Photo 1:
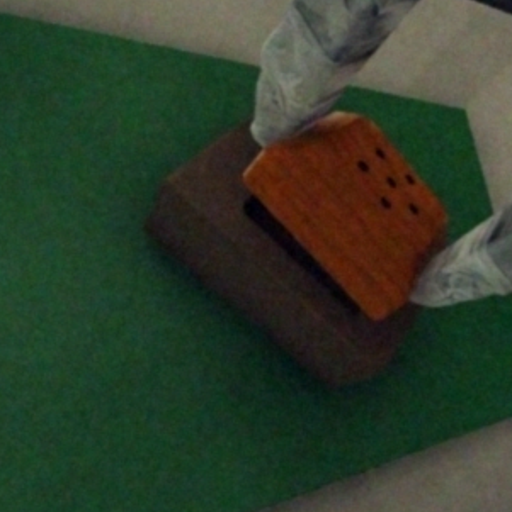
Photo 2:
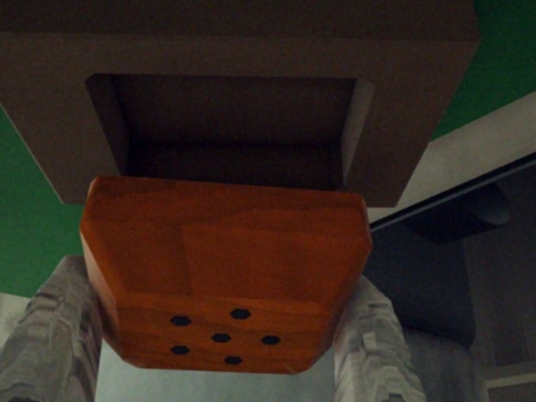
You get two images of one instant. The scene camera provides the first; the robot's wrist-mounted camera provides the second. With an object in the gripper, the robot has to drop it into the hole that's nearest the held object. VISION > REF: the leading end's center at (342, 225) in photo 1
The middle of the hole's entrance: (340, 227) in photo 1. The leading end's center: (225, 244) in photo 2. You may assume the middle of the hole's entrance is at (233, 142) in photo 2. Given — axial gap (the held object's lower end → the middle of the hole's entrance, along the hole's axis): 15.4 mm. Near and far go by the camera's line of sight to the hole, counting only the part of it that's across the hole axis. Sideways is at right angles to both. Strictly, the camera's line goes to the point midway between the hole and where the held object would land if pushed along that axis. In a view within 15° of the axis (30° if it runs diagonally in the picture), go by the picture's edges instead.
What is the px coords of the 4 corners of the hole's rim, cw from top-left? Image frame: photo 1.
(237, 207), (318, 136), (420, 243), (363, 323)

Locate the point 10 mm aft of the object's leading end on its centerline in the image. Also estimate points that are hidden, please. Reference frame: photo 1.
(367, 203)

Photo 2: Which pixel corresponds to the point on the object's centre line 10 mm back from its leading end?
(223, 290)

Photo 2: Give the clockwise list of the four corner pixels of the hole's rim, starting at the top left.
(80, 73), (378, 78), (342, 191), (126, 188)

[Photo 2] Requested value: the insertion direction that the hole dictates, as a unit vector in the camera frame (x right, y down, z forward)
[0.00, -0.89, 0.45]

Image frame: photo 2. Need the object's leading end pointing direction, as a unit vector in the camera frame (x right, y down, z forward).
[-0.01, -0.74, 0.67]

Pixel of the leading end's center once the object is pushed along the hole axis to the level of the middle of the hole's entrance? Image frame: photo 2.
(227, 171)

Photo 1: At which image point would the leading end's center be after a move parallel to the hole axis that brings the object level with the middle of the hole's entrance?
(316, 246)

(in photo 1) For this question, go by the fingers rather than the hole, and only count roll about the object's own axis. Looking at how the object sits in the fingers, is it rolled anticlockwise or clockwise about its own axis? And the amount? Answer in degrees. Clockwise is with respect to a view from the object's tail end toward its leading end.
clockwise, 1 degree

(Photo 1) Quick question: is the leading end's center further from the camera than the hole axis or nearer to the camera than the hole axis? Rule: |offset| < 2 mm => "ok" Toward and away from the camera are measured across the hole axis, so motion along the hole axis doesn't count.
nearer

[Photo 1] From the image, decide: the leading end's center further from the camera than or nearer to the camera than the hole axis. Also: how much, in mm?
nearer, 10.5 mm

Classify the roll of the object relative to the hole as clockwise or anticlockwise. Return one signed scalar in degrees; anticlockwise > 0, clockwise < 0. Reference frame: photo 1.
-5

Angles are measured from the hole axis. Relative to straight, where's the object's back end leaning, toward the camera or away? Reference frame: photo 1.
It's leaning away from the camera.

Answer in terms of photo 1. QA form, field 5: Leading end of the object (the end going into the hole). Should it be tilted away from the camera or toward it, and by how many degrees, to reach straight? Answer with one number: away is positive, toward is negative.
15°

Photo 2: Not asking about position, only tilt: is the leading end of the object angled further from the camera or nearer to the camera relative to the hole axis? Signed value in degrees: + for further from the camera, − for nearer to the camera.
15

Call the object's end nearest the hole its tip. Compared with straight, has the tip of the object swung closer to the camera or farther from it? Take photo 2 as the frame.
farther
